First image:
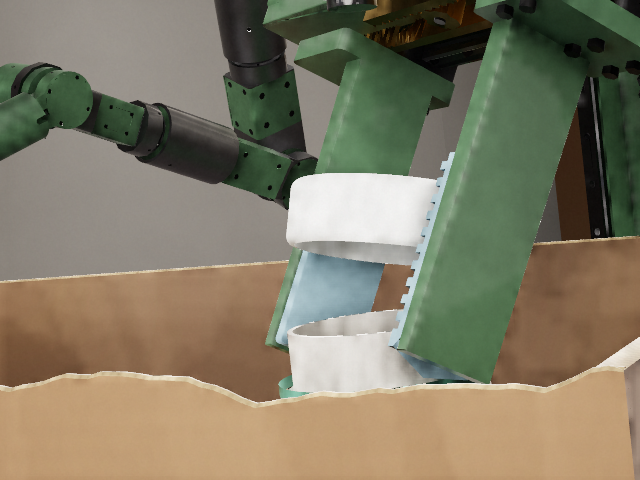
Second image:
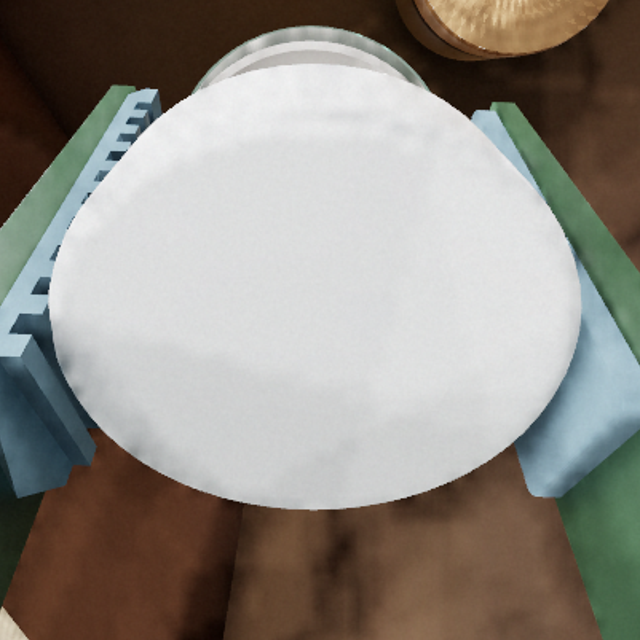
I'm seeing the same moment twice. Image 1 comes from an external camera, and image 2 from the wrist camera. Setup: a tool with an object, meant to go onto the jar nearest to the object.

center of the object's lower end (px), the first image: (390, 254)
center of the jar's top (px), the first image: (376, 321)
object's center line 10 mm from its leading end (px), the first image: (394, 213)
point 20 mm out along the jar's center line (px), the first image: (366, 238)
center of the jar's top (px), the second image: (309, 183)
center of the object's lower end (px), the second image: (311, 260)
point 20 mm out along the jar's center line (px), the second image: (306, 221)
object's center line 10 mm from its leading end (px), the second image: (312, 319)
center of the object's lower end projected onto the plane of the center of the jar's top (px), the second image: (312, 224)
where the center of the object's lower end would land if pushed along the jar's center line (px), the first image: (397, 317)

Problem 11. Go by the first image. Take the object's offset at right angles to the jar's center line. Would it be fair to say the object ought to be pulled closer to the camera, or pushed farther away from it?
pulled

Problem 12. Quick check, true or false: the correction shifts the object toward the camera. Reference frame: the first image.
True

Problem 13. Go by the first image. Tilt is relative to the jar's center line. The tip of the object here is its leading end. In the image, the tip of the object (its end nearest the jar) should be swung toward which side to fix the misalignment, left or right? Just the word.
right

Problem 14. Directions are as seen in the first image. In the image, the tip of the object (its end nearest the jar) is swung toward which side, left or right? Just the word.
left

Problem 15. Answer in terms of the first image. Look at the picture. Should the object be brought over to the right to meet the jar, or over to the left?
left

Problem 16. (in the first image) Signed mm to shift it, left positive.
5.1 mm

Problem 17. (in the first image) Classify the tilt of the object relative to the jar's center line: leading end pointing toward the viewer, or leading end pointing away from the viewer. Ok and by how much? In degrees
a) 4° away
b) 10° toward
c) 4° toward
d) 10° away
b

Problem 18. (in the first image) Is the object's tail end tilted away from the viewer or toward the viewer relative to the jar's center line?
away

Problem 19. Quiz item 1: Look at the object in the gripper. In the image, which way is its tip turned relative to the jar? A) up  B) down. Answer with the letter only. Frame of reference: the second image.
A

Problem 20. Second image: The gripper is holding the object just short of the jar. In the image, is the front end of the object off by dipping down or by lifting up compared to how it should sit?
up

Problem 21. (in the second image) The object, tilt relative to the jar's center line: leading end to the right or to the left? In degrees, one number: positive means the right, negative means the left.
-1

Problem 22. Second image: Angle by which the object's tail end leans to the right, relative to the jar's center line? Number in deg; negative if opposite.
+1
